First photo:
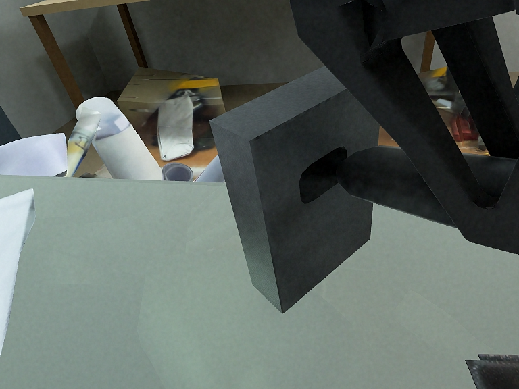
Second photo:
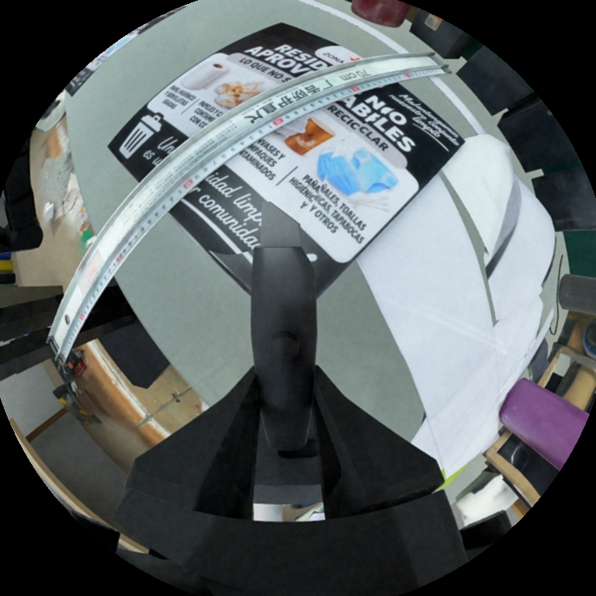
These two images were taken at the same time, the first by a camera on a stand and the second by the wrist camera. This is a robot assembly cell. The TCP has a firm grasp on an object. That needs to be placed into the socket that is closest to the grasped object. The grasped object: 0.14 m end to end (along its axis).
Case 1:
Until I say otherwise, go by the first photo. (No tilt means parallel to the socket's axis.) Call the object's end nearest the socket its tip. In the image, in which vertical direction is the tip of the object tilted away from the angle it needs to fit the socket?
Down

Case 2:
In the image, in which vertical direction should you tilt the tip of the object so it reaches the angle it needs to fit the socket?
Up

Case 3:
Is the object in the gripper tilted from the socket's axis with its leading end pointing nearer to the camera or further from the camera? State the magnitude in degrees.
9° further

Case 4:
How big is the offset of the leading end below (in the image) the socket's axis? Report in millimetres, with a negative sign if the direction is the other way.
-8

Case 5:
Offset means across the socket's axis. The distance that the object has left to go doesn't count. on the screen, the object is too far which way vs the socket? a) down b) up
b

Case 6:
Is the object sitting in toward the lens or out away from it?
out

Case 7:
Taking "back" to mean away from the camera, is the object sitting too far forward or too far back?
too far back

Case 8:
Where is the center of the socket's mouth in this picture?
(324, 175)

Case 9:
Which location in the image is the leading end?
(350, 167)

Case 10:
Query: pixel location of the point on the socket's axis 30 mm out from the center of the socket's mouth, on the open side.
(384, 204)

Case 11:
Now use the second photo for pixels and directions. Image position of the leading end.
(287, 444)

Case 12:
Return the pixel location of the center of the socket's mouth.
(298, 448)

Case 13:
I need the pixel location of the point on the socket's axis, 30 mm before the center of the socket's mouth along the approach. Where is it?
(298, 417)

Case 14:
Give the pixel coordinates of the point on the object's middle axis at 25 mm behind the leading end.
(286, 424)

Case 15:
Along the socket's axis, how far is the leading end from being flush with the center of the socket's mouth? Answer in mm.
8 mm

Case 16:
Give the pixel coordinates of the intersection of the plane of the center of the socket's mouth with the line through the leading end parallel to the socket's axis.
(287, 452)

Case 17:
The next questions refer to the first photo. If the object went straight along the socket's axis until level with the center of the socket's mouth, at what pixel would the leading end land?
(335, 160)
